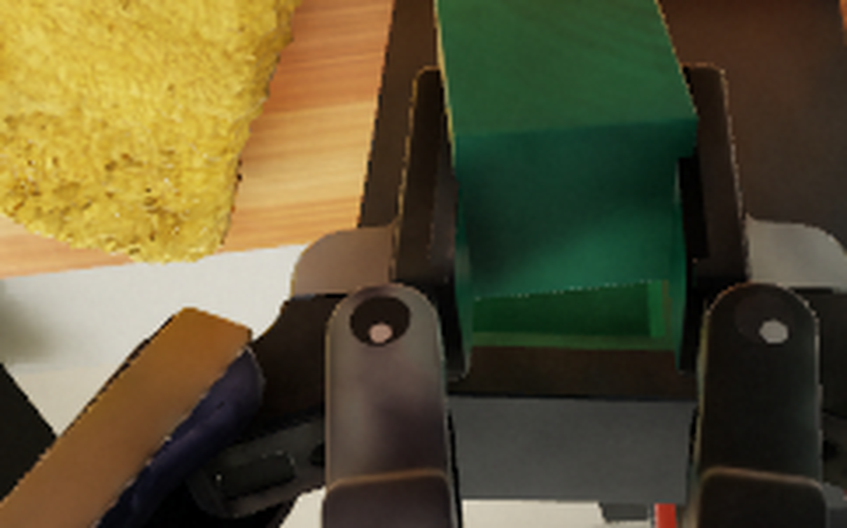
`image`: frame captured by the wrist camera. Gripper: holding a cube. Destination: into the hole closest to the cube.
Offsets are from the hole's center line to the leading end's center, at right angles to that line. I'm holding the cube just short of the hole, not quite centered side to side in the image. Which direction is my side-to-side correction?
Rightward.
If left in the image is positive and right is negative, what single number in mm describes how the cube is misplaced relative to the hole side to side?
+1.4 mm
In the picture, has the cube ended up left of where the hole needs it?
Yes
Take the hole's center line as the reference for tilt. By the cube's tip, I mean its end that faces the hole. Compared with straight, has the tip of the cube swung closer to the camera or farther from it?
closer
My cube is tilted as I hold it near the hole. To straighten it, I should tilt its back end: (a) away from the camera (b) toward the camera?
b
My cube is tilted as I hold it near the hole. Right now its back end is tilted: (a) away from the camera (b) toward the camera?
a
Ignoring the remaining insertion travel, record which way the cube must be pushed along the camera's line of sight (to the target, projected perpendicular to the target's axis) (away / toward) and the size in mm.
Away, 8.9 mm
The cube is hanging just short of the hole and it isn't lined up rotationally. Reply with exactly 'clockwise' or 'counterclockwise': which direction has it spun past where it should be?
counterclockwise
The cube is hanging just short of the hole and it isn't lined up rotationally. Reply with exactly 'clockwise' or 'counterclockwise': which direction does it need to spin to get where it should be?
clockwise
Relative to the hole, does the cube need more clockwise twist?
Yes.
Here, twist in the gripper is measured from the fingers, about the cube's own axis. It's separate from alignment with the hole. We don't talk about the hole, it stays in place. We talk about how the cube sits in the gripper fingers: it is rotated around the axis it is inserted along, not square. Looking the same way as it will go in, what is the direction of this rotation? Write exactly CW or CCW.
CCW
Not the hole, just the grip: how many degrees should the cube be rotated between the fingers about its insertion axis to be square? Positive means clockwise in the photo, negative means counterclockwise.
8°
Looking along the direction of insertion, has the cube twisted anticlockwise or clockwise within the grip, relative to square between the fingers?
anticlockwise
